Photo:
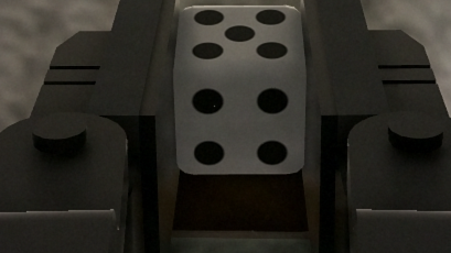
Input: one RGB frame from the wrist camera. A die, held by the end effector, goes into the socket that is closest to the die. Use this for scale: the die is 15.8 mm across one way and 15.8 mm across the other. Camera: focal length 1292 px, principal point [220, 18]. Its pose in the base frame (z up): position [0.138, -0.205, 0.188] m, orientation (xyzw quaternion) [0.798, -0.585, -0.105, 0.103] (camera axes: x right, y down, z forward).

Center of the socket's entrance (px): [238, 195]
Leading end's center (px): [240, 141]
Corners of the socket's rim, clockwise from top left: [165, 162], [317, 164], [321, 232], [150, 230]
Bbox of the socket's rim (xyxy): [150, 162, 321, 232]
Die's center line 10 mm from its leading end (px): [240, 74]
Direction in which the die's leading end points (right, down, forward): [0.02, 0.85, 0.52]
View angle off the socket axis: 65 degrees
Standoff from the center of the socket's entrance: 5.4 mm
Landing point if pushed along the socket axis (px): [240, 181]
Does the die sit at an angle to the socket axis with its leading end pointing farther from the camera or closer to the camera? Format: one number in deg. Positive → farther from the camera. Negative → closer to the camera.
15
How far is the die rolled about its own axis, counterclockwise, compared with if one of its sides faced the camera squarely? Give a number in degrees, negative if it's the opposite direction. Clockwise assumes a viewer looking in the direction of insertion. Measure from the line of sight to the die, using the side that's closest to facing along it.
0
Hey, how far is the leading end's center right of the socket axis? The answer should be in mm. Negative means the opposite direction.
0.3
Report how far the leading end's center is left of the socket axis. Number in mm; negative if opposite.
-0.3
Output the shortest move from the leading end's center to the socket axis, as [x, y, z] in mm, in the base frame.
[0.0, 0.1, 4.3]
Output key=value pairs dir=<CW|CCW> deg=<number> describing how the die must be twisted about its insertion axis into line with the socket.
dir=CW deg=2
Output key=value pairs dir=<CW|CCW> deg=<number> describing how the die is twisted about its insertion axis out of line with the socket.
dir=CCW deg=2
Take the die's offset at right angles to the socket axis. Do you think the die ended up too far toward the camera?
No
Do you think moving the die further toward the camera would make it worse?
No
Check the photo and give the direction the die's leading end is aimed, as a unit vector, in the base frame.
[-0.92, -0.29, -0.25]
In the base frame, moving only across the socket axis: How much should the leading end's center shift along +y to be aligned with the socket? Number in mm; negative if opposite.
0.1
